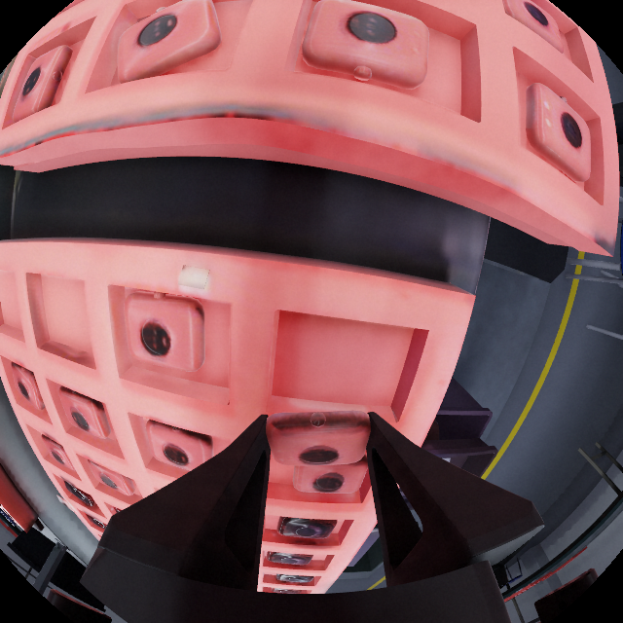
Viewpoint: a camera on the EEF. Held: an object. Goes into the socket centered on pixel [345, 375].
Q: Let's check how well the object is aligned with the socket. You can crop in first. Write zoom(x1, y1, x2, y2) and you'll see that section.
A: zoom(70, 210, 450, 590)
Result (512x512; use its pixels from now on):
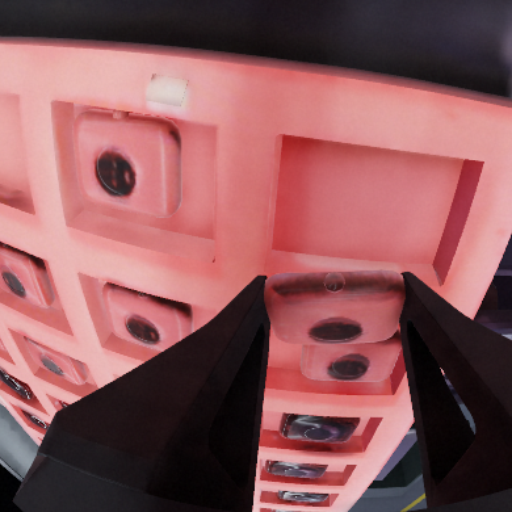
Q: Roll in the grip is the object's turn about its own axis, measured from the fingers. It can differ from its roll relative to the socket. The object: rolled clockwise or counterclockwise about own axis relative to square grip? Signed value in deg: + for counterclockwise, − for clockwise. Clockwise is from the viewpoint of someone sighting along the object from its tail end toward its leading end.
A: +1
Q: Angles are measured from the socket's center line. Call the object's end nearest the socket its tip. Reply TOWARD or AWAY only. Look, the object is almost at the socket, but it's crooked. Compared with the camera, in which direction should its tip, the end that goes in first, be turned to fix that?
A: AWAY
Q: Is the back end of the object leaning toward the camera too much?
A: No
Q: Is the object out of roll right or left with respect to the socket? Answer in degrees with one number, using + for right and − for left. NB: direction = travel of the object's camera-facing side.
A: -10
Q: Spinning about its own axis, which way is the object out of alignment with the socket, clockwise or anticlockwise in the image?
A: It's out anticlockwise.
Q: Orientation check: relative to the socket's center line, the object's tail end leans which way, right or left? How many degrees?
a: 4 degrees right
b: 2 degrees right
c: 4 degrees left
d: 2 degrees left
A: d
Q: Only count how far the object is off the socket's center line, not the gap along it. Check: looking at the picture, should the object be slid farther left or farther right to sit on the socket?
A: Farther right
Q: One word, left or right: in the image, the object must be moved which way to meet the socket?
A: right
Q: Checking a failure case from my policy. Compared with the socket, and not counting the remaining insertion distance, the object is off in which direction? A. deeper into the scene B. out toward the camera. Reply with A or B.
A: A
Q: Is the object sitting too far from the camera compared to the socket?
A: Yes
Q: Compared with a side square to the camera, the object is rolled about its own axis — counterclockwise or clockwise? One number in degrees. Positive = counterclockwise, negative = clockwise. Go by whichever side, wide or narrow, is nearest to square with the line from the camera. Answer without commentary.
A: 0
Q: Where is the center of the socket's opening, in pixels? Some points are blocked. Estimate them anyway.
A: (370, 222)
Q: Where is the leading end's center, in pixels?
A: (334, 300)
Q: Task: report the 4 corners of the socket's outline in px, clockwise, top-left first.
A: (275, 132), (484, 160), (442, 287), (263, 272)
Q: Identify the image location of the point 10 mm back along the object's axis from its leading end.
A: (335, 328)
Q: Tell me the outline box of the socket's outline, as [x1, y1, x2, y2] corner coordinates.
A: [263, 132, 484, 287]
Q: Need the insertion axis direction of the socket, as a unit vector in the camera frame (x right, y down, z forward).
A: [-0.01, -0.29, 0.96]
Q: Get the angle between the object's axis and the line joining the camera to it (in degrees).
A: 59 degrees
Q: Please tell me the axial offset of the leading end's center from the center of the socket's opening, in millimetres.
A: 7.5 mm
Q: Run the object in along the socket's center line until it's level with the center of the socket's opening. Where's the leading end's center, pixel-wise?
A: (333, 285)
